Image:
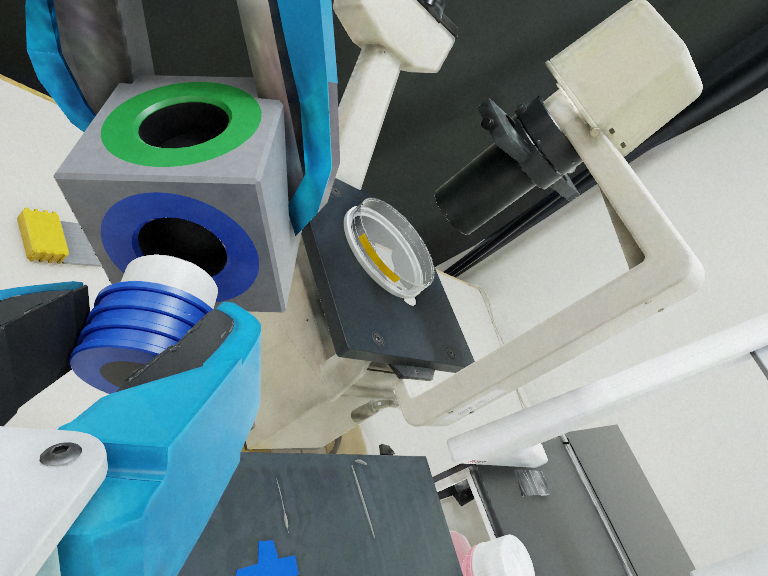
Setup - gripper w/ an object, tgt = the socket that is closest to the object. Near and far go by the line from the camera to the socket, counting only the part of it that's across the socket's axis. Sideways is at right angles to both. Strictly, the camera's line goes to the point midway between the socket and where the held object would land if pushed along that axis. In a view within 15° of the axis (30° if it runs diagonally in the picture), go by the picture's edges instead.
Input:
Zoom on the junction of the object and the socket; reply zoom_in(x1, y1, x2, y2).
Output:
zoom_in(40, 140, 300, 400)
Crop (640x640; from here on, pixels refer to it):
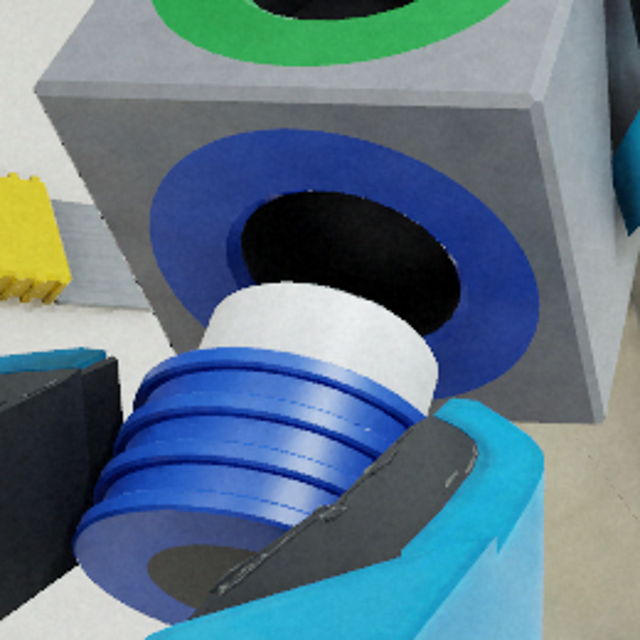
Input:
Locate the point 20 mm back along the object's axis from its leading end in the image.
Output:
(288, 463)
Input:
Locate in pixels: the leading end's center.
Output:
(328, 346)
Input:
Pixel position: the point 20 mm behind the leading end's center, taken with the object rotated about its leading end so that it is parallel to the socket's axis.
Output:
(286, 454)
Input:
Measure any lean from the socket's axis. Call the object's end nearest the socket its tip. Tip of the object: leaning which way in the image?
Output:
Left
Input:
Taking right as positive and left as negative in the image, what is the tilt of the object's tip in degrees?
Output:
-2°
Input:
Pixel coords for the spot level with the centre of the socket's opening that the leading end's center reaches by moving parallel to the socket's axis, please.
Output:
(354, 280)
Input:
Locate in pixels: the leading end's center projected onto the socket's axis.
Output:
(322, 345)
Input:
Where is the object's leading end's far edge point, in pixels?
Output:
(307, 398)
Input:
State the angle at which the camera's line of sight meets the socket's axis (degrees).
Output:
49°
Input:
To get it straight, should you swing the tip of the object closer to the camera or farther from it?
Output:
farther
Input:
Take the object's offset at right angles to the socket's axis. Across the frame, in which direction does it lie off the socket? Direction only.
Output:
right
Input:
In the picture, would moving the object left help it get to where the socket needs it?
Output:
Yes
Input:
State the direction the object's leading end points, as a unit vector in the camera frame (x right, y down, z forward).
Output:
[0.06, -0.81, 0.58]
